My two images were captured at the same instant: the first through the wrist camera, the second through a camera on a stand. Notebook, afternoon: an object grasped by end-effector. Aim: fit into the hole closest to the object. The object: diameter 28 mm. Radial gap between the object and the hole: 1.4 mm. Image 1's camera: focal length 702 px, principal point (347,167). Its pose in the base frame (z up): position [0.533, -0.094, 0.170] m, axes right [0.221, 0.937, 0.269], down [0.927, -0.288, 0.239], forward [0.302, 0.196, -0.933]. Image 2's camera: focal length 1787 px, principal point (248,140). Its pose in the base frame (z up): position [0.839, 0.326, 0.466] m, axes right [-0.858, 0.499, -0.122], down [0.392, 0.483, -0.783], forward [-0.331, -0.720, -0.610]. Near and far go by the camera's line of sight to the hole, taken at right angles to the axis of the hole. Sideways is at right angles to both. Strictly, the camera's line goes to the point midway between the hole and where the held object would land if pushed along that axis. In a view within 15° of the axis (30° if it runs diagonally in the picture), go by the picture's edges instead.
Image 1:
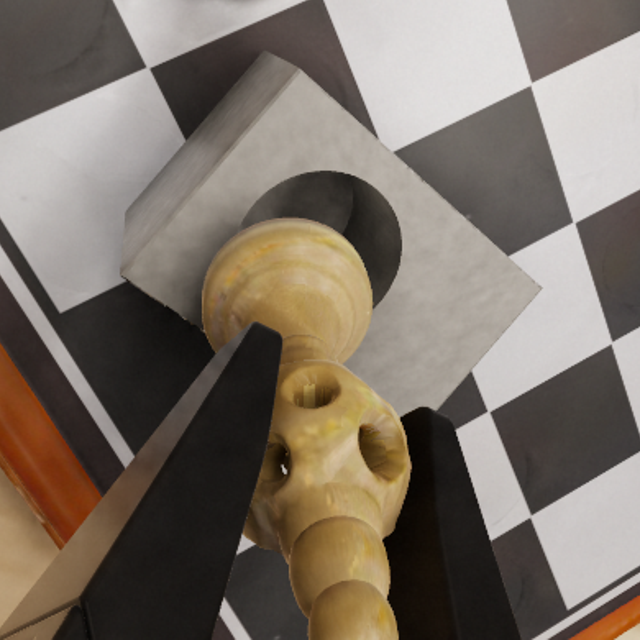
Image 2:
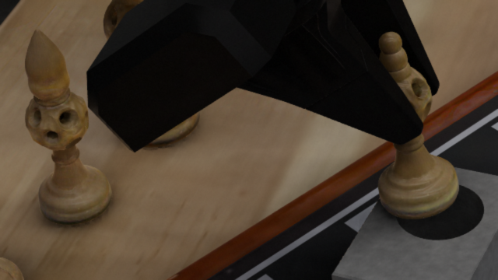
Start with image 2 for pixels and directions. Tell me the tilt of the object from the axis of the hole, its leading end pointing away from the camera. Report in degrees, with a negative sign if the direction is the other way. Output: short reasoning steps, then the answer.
Leading end at (420,197)
50 mm back along its center line: (396,77)
If it were straight, that would be at (411,83)
The difference has a component of 7.9 px away from the camera
At about 1.76 px/mm, that's 7.9 / 1.76 = 4.5 mm
Its rear end leans asin(4.5 / 50) = 5° that way, so its leading end points towards the camera
=> -5

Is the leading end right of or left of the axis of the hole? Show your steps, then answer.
Leading end at (420,197), hole at (439,210)
Gap along the axis ≈ 2.6 mm
Pushed straight in, it lands at (421,203)
Its miss has a component of 18.0 px left
Scale that way ≈ 2.86 px/mm
Offset = 18.0 / 2.86 = 6.3 mm
=> left

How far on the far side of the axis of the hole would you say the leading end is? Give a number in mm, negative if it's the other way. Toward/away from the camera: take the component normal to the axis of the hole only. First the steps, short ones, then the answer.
Image 2: leading end at (420,197), hole at (439,210)
Image 1: leading end at (285,288), hole at (319,255)
Let g be the gap along the axis, d the offset away from image 2's camera, and s the offset to the right in image 2
s ≈ -6.3 mm
In image 2 it looks 5.2 mm out along the axis: 0.76 g + 0.65 d = 5.2
In image 1 it looks 1.5 mm out along the axis: 0.42 g - 0.68 d - 0.6 s = 1.5
Solving: g = 2.6 mm, d = 5.0 mm
=> 5.0

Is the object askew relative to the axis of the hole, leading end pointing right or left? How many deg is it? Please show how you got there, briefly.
Leading end at (420,197)
50 mm back along its center line: (396,77)
If it were straight, that would be at (411,83)
The difference has a component of 14.6 px left
At about 2.99 px/mm, that's 14.6 / 2.99 = 4.9 mm
Its rear end leans asin(4.9 / 50) = 6° that way, so its leading end points right
=> 6° right

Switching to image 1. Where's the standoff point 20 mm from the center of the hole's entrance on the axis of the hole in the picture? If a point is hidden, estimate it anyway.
(350,302)

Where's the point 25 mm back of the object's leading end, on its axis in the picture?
(298,372)

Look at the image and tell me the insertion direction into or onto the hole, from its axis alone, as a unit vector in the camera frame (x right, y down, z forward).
[-0.27, -0.24, 0.93]

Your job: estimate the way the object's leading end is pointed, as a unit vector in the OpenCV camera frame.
[-0.15, -0.31, 0.94]

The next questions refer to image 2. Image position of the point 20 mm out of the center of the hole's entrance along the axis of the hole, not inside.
(436,166)

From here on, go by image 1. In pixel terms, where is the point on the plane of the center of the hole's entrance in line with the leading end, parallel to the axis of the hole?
(282,282)

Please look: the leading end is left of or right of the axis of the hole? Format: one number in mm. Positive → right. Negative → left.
-8.0

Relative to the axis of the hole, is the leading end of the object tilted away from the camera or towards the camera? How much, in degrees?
0°

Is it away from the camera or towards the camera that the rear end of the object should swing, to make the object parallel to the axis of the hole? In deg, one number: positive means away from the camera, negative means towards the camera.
0

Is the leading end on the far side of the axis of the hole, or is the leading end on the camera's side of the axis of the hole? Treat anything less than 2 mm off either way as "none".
none

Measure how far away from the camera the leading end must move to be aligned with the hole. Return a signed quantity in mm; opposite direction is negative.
-1.0
